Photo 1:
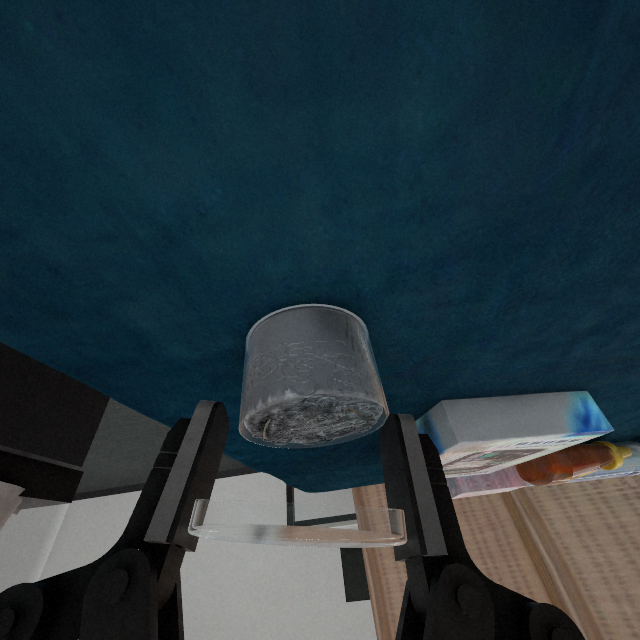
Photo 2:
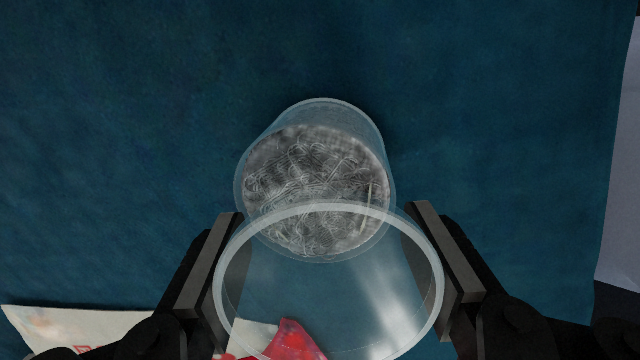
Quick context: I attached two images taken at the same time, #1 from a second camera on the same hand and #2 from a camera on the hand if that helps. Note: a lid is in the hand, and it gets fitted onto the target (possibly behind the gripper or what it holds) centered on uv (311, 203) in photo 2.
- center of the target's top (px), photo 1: (315, 428)
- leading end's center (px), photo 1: (300, 505)
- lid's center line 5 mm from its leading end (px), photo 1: (299, 526)
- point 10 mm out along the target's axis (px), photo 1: (318, 456)
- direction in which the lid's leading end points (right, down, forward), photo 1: [0.04, -0.82, 0.57]
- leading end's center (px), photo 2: (327, 283)
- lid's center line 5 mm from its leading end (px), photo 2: (328, 297)
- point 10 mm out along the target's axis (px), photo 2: (307, 221)
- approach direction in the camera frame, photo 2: [0.12, -0.47, 0.88]
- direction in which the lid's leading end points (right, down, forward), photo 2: [-0.01, -0.39, 0.92]
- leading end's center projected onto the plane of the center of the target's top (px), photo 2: (334, 227)
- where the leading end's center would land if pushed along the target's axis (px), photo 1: (296, 420)
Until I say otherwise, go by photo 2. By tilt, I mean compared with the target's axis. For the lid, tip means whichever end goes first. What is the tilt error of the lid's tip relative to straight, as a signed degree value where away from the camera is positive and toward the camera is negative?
+6°
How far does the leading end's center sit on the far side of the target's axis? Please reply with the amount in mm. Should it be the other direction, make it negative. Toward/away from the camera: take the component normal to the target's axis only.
8.3
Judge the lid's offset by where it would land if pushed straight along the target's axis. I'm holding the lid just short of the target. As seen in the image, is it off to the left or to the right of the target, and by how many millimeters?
To the right, 9.3 mm
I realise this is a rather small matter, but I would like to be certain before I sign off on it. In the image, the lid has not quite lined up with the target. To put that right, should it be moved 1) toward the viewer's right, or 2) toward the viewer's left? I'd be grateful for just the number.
2
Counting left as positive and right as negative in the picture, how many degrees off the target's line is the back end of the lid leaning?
-6°
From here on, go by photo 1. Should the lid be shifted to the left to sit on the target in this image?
No
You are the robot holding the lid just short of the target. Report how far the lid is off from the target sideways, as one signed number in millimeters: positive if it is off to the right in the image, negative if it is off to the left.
-6.8 mm
